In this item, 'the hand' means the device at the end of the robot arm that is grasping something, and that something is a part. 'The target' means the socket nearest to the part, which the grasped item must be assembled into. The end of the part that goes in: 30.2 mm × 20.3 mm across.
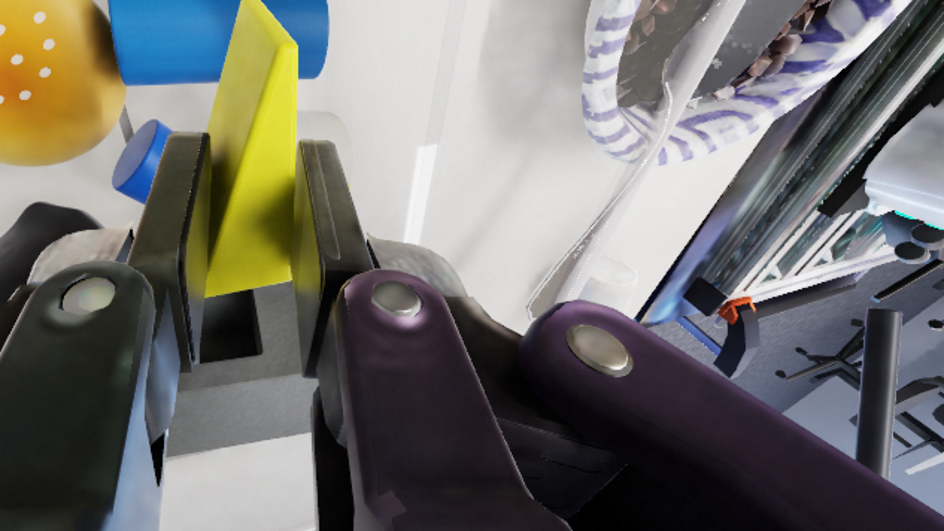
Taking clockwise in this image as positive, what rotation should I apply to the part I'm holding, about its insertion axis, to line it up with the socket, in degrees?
+3.9°
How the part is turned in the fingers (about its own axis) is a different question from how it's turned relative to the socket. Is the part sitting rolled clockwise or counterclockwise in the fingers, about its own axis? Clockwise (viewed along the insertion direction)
Counterclockwise
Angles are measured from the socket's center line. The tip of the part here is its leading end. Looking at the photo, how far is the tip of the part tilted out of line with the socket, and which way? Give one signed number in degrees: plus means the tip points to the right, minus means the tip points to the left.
1.7°
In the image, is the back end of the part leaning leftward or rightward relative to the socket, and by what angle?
Leftward, 1.7°
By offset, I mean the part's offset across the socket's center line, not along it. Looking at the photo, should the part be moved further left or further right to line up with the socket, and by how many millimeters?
Further left, 4.5 mm
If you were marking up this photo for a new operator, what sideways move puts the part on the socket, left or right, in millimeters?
Left, 4.5 mm
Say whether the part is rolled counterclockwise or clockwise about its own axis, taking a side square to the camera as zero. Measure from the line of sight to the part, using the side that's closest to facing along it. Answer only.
Counterclockwise
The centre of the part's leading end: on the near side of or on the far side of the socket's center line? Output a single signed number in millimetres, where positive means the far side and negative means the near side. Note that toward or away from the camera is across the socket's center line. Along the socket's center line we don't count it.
-18.5
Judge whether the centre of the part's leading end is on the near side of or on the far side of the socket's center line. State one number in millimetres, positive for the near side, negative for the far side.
18.5
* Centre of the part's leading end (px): (234, 242)
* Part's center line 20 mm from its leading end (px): (225, 166)
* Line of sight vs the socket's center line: 39.1 degrees
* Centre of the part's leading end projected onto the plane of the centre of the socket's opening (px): (243, 365)
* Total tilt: 1.7 degrees
